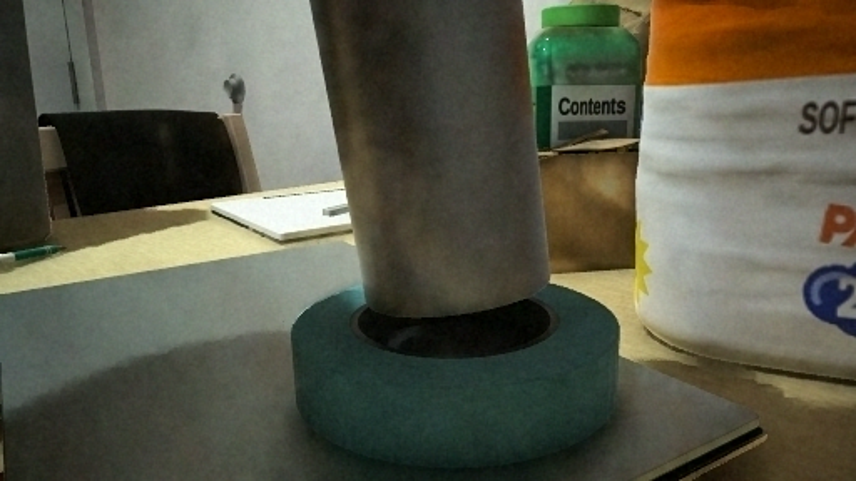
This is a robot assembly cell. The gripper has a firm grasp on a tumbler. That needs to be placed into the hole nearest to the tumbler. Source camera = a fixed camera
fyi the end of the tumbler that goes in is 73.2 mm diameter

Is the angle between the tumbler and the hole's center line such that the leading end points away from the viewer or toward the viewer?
toward

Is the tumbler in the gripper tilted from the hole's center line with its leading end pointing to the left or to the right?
right

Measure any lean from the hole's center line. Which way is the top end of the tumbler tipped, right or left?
It's tipped left.

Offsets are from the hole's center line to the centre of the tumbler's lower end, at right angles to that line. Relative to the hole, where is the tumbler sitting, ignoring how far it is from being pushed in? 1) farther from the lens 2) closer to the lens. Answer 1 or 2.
1

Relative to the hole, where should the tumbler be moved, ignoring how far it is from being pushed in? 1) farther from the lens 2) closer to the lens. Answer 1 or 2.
2

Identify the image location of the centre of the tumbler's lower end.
(458,291)

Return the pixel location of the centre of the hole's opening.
(453,316)

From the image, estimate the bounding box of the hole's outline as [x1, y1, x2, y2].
[357, 288, 550, 354]

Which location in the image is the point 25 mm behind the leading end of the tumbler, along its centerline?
(449,229)

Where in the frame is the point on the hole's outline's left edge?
(358,317)

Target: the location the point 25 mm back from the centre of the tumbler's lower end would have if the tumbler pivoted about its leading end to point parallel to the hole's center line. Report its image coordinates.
(457,229)

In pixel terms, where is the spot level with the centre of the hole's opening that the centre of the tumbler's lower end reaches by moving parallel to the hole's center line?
(458,313)
